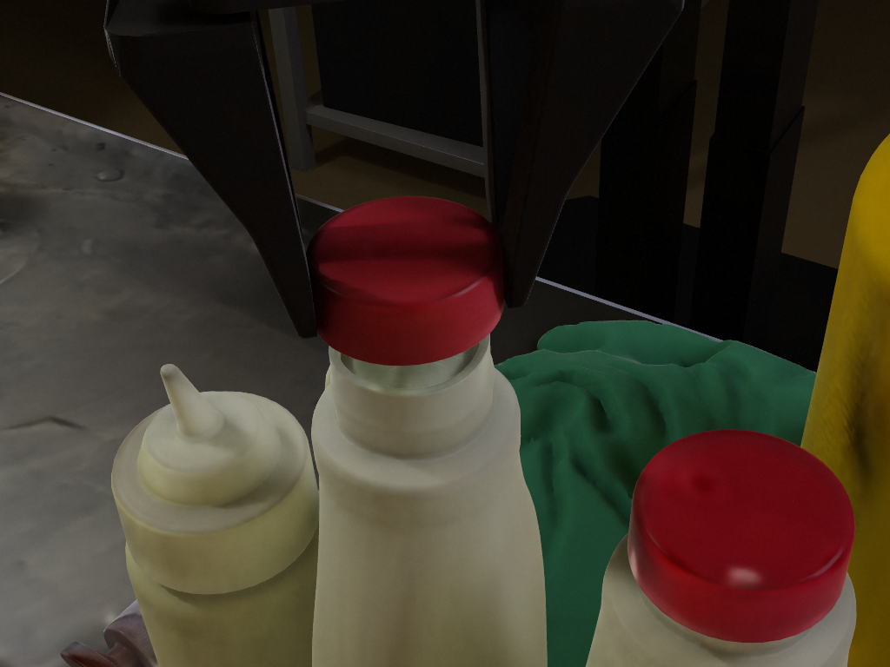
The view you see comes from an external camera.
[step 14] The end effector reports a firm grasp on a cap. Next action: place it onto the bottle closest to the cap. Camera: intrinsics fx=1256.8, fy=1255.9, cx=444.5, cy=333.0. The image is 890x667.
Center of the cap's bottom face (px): [407, 303]
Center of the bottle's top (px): [406, 338]
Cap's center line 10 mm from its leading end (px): [403, 262]
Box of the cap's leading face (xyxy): [310, 247, 504, 366]
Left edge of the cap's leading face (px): [309, 311]
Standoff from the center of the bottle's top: 12.1 mm
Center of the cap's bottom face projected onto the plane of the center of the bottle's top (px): [411, 349]
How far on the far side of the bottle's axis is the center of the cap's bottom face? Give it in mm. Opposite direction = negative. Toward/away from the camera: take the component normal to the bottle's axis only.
-3.5
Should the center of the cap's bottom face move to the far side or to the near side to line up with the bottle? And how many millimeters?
Far side, 3.5 mm
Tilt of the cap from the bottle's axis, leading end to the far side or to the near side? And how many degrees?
Near side, 2°
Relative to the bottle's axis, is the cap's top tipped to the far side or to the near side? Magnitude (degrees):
Far side, 2°
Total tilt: 2°
